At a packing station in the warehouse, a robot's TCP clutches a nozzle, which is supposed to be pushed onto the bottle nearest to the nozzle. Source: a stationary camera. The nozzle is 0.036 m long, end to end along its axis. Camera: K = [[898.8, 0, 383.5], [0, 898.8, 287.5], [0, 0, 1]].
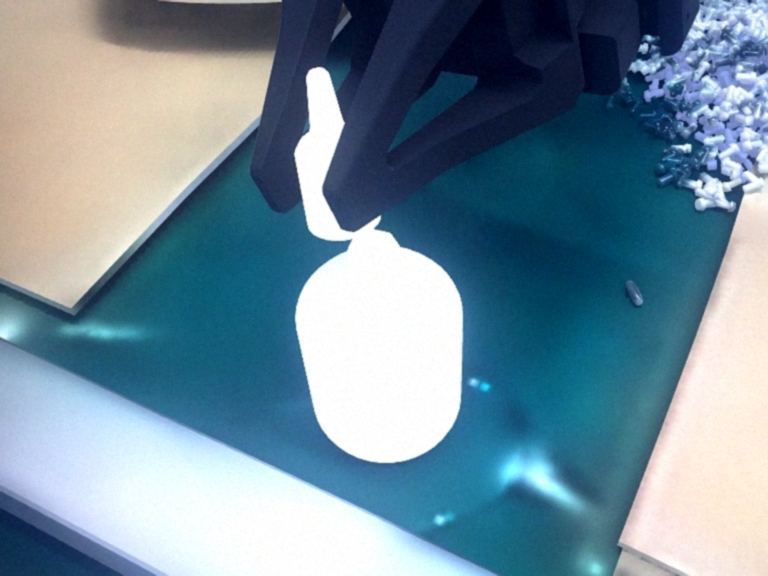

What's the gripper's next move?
Swing the nozzle's top 3° right and 14° towards the camera, pivoting on its lower end. Shift the nozzle 6 mm right and 6 mm away from the camera. Then guide it straight on.

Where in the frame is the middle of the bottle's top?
(373, 248)

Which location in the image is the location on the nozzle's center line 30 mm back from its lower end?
(323, 100)

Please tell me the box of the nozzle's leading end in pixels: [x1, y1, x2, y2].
[307, 198, 381, 240]

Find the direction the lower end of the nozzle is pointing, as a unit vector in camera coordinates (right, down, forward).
[0.12, 0.78, 0.62]

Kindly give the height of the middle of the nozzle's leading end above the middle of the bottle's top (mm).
18 mm

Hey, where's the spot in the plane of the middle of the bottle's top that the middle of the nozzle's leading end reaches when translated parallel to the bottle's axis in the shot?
(350, 268)

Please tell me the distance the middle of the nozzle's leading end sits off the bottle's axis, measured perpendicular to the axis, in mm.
9 mm
